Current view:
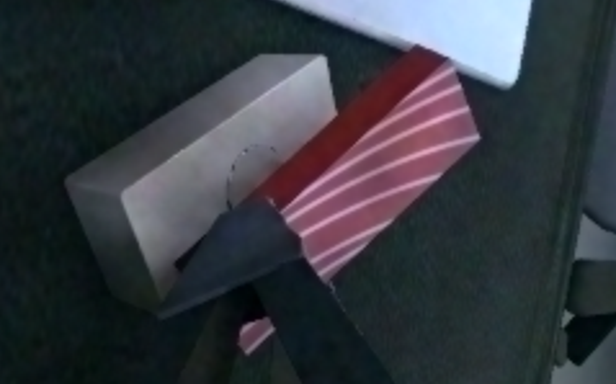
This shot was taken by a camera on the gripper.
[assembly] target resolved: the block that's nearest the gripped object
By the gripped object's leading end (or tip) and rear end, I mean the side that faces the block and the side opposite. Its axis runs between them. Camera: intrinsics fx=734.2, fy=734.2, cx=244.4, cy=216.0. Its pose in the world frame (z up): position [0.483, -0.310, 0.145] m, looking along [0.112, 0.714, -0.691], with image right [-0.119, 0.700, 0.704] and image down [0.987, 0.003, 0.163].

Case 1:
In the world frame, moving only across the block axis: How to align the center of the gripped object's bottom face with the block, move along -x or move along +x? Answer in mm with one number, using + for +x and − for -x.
1.5
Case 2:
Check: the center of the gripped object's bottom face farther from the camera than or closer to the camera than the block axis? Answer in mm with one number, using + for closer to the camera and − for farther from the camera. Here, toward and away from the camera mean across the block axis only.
-3.1
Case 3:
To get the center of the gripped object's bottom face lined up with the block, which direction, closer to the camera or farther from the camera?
closer
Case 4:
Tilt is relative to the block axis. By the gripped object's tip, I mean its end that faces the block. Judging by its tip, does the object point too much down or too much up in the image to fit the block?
up
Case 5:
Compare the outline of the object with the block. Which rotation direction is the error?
Counterclockwise
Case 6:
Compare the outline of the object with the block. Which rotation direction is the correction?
Clockwise
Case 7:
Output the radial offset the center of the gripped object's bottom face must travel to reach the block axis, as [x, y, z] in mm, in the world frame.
[1.5, -3.3, 0.0]
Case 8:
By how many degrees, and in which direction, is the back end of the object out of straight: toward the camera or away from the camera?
9.4°, toward the camera
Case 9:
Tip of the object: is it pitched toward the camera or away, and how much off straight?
Away, 9.4°
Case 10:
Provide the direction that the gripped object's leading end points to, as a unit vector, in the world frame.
[-0.22, 0.18, -0.96]
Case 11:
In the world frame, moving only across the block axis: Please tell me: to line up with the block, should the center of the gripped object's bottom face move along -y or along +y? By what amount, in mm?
3.3 mm -y
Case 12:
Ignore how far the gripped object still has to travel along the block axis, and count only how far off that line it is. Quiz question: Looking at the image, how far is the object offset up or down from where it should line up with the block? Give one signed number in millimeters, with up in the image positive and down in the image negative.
+1.8 mm
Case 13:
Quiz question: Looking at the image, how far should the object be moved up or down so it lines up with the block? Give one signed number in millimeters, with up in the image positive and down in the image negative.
-1.8 mm
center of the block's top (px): [255, 182]
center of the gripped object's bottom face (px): [321, 186]
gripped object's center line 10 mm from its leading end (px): [349, 202]
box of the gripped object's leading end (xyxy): [171, 41, 448, 329]
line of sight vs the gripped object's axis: 44.0 degrees
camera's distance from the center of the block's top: 17.7 cm
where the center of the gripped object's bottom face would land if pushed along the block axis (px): [265, 177]
